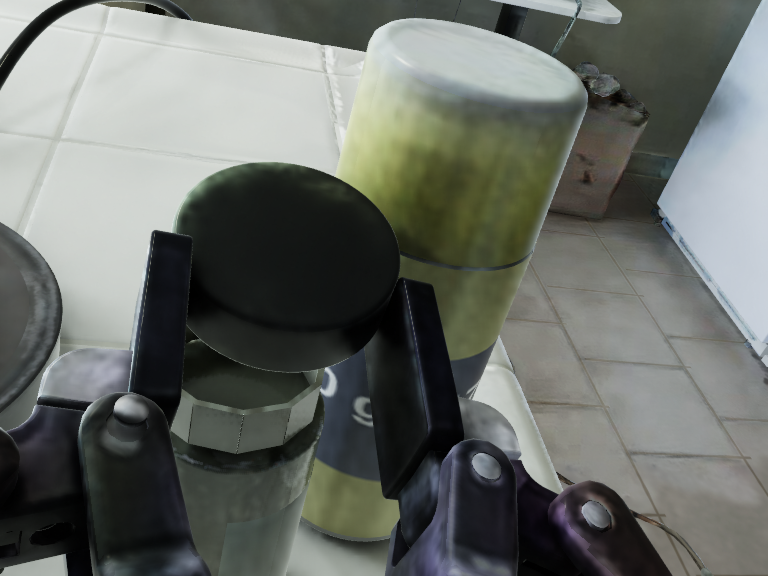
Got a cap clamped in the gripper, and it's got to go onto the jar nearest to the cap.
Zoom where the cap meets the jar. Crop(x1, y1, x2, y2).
crop(30, 40, 450, 460)
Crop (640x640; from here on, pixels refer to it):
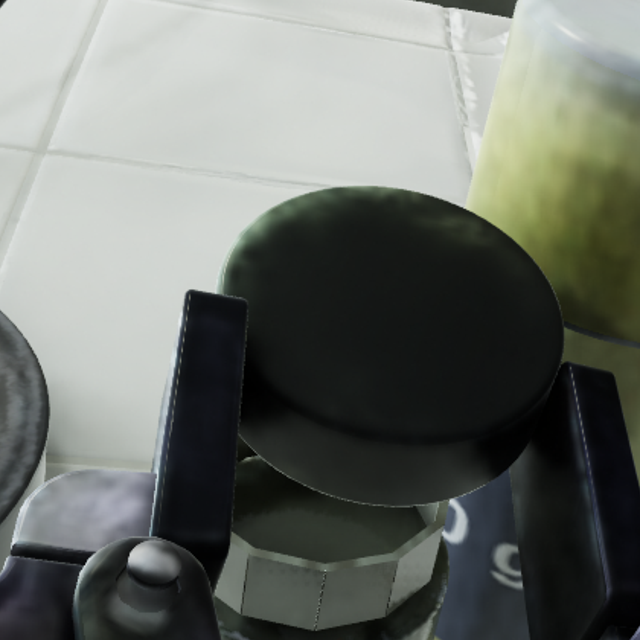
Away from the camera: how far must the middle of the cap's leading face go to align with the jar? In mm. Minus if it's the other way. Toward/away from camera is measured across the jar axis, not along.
-1.6
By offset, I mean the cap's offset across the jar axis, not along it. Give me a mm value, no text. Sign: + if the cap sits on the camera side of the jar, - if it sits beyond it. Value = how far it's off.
-1.6
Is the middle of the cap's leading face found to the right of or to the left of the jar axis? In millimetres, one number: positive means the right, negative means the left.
5.5
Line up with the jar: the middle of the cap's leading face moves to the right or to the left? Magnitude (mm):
left, 5.5 mm
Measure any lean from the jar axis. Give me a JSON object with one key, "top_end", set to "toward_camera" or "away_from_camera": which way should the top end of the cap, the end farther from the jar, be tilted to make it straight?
{"top_end": "away_from_camera"}
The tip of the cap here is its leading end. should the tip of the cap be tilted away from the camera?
no
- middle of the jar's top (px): (321,472)
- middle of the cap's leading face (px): (380,373)
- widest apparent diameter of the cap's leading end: 332 px
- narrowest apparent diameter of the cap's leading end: 246 px
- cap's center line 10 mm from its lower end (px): (391,323)
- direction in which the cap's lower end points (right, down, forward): [-0.23, 0.63, 0.74]
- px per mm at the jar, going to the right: 7.2
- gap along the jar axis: 17.6 mm
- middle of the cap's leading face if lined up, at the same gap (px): (338,372)
